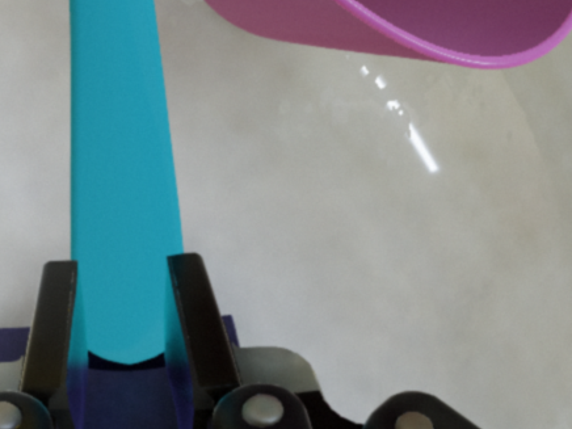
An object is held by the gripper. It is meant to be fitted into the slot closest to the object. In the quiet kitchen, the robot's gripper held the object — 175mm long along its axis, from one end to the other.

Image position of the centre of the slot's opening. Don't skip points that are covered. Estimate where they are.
(134, 355)
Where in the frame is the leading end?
(129, 357)
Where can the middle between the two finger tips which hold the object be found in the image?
(126, 299)
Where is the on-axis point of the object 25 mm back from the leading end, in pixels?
(126, 265)
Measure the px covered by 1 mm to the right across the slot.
4.3
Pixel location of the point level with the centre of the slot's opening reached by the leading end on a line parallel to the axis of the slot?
(130, 364)
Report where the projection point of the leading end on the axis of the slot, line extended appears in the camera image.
(133, 348)
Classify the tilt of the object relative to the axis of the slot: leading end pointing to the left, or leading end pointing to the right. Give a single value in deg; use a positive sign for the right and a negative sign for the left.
-1.2
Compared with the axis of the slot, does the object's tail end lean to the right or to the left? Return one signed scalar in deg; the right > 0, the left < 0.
1.2
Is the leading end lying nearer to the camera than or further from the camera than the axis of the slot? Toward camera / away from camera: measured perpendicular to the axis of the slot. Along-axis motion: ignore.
Nearer
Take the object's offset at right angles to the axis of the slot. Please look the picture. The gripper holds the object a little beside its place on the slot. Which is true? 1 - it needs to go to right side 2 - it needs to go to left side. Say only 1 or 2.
1
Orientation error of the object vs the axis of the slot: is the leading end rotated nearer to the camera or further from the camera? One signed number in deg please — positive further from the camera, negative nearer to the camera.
-5.2
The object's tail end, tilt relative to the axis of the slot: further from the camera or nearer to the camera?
Further
